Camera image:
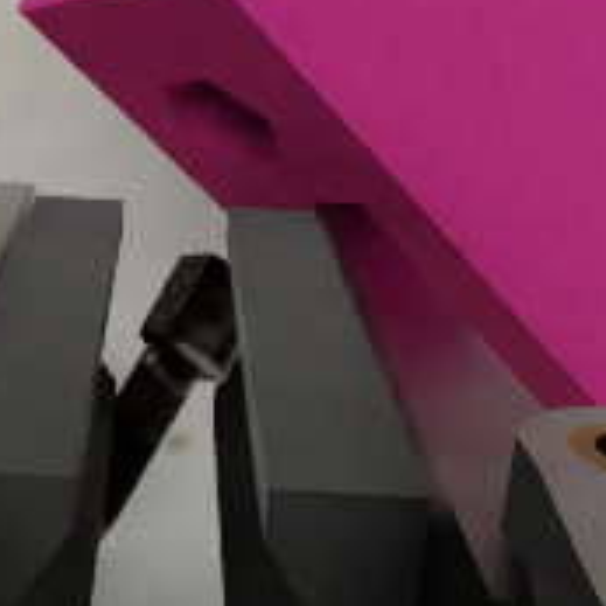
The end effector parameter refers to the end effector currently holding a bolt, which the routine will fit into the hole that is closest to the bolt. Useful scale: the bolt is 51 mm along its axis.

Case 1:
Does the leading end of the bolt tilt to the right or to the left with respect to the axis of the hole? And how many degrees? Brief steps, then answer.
Leading end at (224, 278)
20 mm back along its center line: (120, 465)
If it were straight, that would be at (118, 468)
The difference has a component of 0.5 px to the right
At about 11.43 px/mm, that's 0.5 / 11.43 = 0.0 mm
Its back end leans asin(0.0 / 20) = 0° that way
Final answer: 0°
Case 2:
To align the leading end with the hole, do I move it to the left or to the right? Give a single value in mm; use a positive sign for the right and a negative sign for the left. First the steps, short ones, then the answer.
Leading end at (224, 278), hole at (223, 123)
Gap along the axis ≈ 12.2 mm
Pushed straight in, it lands at (286, 168)
Its miss has a component of 77.1 px to the right
Scale that way ≈ 10.97 px/mm
Offset = 77.1 / 10.97 = 7.0 mm
Final answer: -7.0
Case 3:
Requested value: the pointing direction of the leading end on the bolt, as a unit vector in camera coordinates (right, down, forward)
[0.46, -0.86, 0.23]
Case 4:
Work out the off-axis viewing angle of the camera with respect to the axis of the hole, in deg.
65°
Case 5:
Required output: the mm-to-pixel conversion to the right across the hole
11.1
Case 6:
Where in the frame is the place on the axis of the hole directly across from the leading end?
(159, 234)
